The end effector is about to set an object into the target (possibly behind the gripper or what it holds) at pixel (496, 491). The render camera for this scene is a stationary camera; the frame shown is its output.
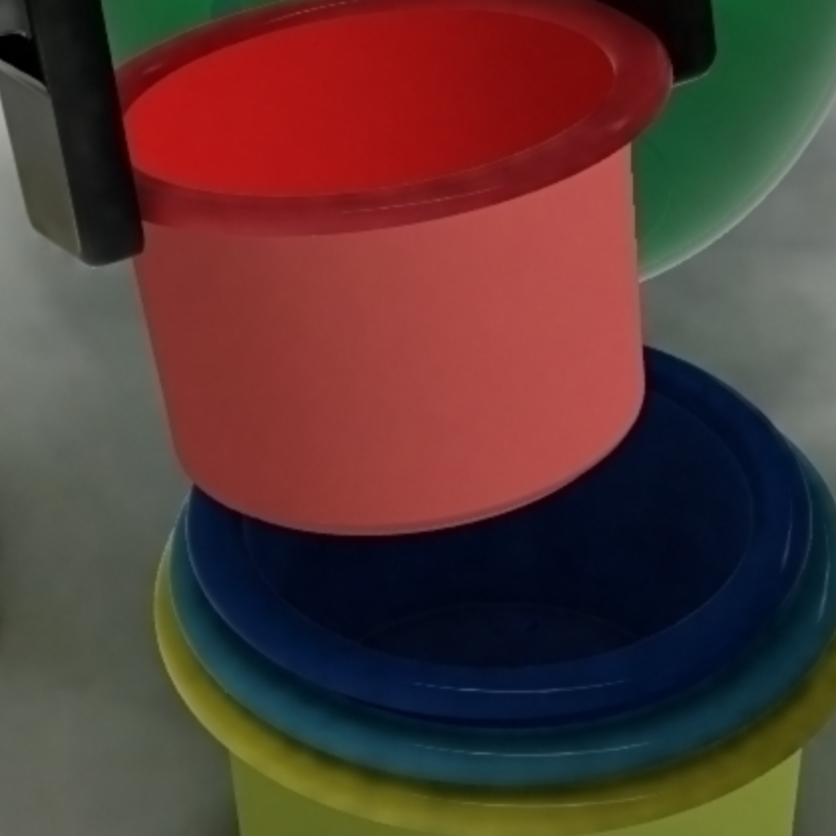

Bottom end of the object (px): (410, 426)
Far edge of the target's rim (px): (490, 340)
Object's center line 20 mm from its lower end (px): (389, 274)
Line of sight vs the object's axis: 62°
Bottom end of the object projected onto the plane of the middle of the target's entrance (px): (412, 471)
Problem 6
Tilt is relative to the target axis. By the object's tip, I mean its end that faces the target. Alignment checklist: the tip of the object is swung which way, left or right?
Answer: right
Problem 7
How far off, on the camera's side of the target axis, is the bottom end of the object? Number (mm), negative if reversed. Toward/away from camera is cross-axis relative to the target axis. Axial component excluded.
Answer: -4
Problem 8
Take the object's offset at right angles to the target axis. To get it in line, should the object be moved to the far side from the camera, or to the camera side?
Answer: To the camera side, 4 mm.
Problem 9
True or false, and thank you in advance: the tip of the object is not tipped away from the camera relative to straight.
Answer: True
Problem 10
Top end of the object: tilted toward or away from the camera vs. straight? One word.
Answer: away
